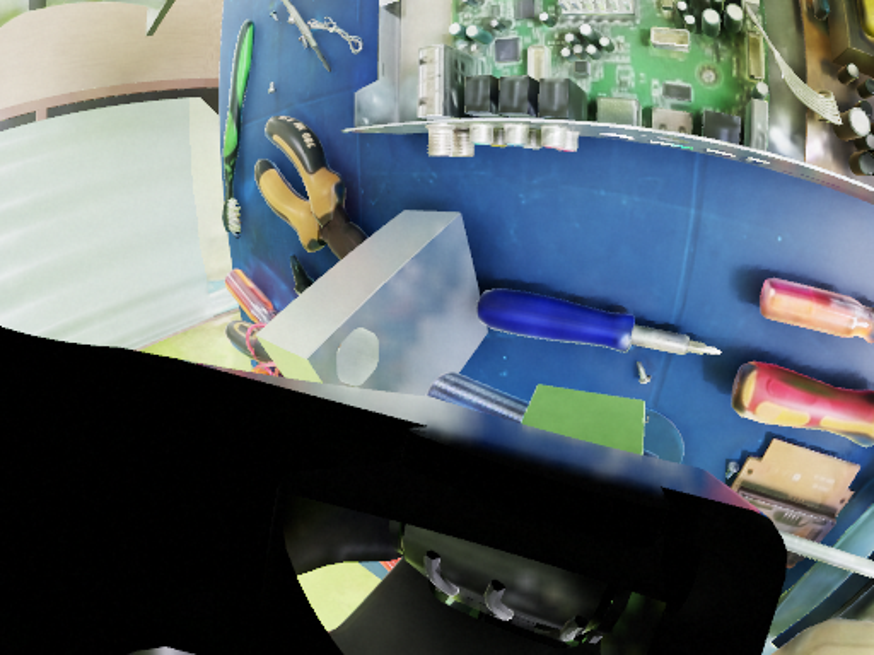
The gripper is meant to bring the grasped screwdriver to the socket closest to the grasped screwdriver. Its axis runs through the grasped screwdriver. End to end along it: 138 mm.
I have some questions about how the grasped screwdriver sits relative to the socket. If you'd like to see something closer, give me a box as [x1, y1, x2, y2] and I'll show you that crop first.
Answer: [300, 290, 490, 480]
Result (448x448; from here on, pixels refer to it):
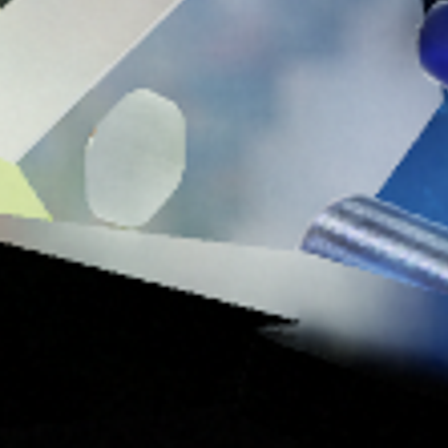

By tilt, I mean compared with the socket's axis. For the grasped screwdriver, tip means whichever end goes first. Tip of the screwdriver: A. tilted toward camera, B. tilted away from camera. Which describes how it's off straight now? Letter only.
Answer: B

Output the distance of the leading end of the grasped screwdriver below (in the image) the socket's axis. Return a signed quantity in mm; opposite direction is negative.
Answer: 2.1

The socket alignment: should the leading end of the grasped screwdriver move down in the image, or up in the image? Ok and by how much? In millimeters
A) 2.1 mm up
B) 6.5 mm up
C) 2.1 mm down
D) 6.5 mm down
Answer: A

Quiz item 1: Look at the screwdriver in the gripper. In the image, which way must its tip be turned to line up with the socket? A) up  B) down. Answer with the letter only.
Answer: B

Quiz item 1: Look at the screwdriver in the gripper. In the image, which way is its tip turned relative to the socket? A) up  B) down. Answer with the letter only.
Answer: A

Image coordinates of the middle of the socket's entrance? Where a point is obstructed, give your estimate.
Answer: [137, 159]

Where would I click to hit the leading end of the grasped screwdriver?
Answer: [328, 248]

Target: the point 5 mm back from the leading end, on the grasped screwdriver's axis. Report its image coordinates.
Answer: [360, 264]

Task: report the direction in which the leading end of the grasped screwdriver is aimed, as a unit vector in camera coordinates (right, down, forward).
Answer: [-0.72, -0.24, 0.66]

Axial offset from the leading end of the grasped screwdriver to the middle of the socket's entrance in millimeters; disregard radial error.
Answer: 32.3 mm

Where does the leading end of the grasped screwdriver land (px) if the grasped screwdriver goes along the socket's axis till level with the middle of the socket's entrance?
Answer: [135, 175]
